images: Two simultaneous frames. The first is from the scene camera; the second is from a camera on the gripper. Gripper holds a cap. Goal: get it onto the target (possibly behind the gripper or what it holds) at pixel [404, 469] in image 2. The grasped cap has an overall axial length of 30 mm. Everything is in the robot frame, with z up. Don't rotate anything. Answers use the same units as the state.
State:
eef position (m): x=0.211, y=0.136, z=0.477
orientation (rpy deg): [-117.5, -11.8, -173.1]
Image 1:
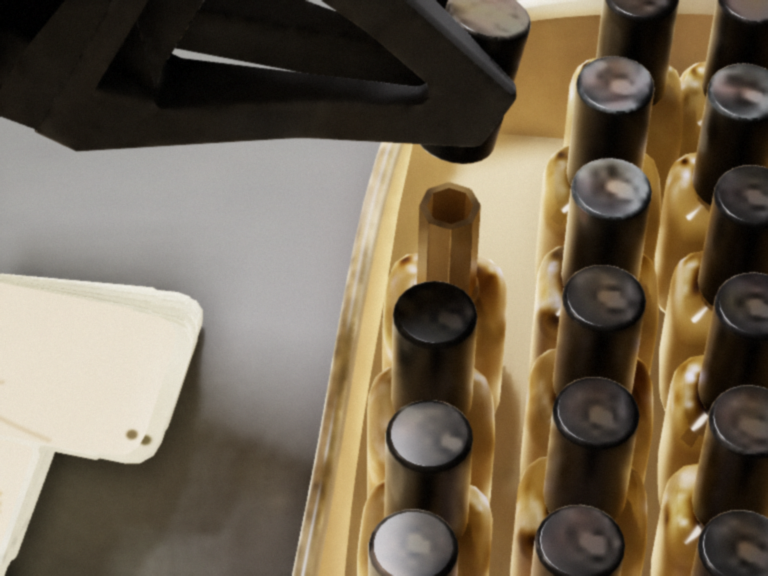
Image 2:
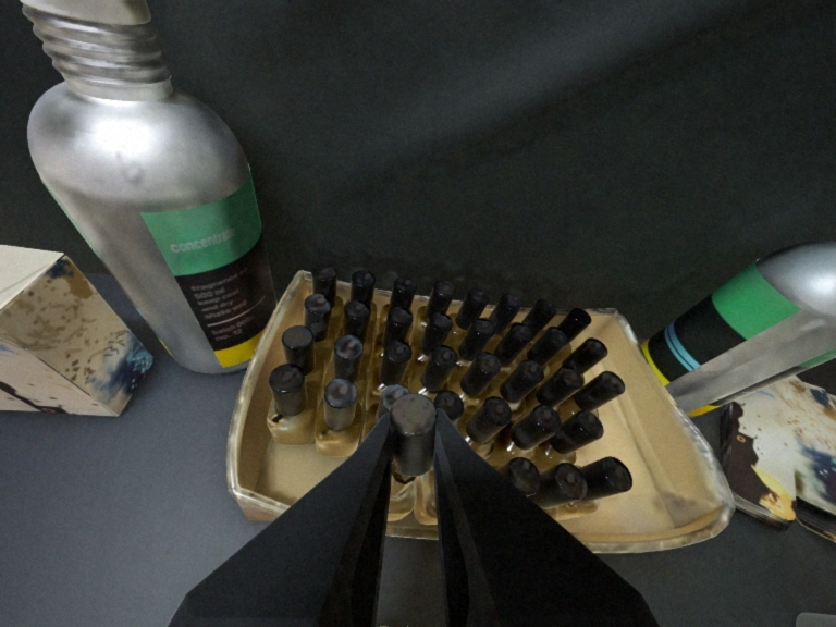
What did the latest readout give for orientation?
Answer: [-117.5, -11.8, -173.1]
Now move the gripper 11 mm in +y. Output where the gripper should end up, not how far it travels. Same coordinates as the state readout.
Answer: x=0.211, y=0.147, z=0.477
